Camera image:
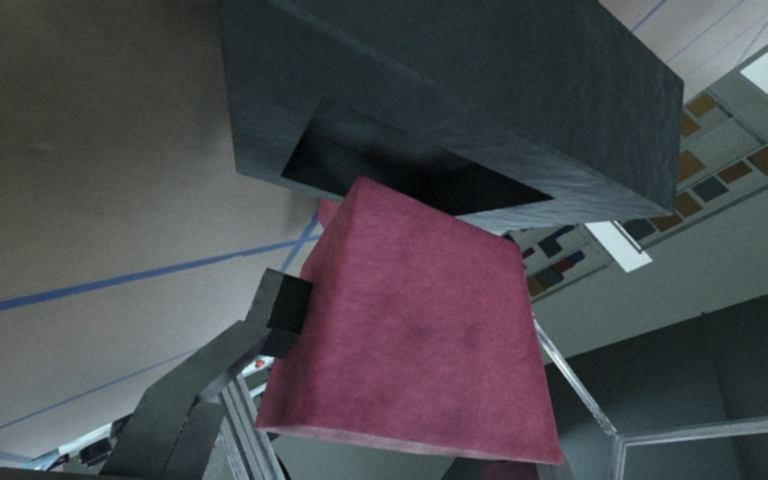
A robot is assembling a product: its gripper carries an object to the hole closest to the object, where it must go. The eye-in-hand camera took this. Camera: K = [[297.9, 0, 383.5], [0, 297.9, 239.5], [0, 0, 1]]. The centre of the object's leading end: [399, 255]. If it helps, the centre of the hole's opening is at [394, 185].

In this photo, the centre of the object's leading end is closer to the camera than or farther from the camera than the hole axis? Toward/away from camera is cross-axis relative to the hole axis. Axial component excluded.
farther
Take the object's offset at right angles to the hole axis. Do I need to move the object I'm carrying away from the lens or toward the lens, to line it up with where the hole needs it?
I need to move it toward the lens.
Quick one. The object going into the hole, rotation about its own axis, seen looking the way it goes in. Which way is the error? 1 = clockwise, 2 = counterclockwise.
2
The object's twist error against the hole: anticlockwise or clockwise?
The twist error is anticlockwise.
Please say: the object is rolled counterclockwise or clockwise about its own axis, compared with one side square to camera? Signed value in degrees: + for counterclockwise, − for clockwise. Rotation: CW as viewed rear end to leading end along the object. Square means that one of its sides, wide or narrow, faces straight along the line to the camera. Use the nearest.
-27
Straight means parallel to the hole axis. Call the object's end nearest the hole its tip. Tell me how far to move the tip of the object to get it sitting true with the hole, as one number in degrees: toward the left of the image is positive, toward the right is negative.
-4°
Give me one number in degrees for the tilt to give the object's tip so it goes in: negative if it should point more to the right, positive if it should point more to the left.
-4°
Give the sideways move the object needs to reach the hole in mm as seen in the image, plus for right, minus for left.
-6.0 mm
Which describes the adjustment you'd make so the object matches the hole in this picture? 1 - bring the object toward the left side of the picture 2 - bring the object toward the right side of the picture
1
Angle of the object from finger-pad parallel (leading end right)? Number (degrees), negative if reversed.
0
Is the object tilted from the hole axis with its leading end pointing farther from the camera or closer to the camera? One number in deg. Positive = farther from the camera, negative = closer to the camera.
28
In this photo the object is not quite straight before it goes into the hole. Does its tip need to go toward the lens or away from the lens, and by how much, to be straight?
Toward the lens, 28°
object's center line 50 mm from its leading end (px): [385, 407]
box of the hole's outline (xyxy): [280, 91, 557, 222]
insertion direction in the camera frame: [0.20, -0.97, 0.14]
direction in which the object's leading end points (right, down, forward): [0.10, -0.80, 0.59]
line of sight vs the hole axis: 72°
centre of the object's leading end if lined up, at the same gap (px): [382, 244]
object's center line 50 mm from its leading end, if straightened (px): [371, 395]
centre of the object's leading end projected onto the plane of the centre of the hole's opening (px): [408, 207]
